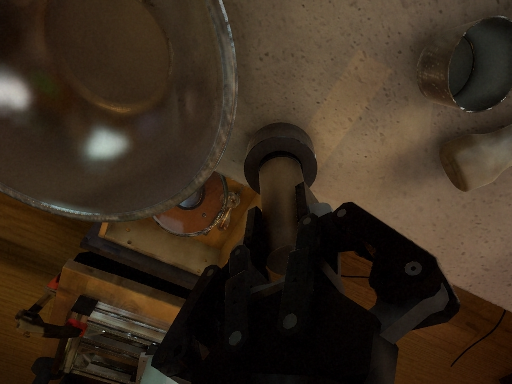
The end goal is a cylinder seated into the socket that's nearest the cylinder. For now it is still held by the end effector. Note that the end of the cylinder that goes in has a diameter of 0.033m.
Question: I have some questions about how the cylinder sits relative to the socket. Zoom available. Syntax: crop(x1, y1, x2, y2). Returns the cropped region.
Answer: crop(170, 120, 350, 300)
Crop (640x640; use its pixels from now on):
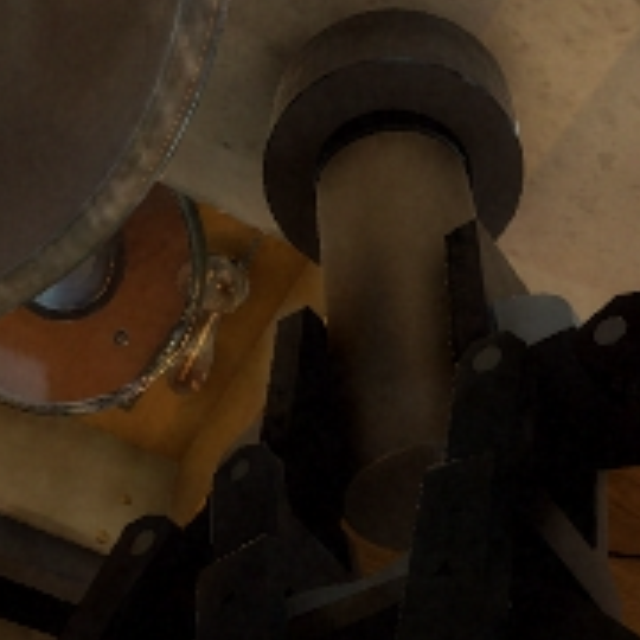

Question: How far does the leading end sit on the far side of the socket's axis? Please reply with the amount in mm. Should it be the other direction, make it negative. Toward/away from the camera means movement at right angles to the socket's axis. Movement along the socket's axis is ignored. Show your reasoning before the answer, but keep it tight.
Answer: Leading end at [390, 184], socket at [392, 180]
Gap along the axis ≈ 4.8 mm
Pushed straight in, it lands at [390, 174]
Its miss has a component of 6.3 px to the near side
Scale that way ≈ 4.01 px/mm
Offset = 6.3 / 4.01 = 1.6 mm
Answer: -1.6

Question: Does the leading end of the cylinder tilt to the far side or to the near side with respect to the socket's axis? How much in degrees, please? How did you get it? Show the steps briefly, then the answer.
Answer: Leading end at [390, 184]
50 mm back along its center line: [420, 361]
If it were straight, that would be at [391, 325]
The difference has a component of 39.9 px to the far side
At about 4.41 px/mm, that's 39.9 / 4.41 = 9.0 mm
Its tail end leans asin(9.0 / 50) = 10° that way, so its leading end points to the near side
Answer: Near side, 10°
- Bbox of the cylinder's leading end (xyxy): [313, 123, 467, 240]
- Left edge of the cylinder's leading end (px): [313, 190]
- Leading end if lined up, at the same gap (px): [392, 191]
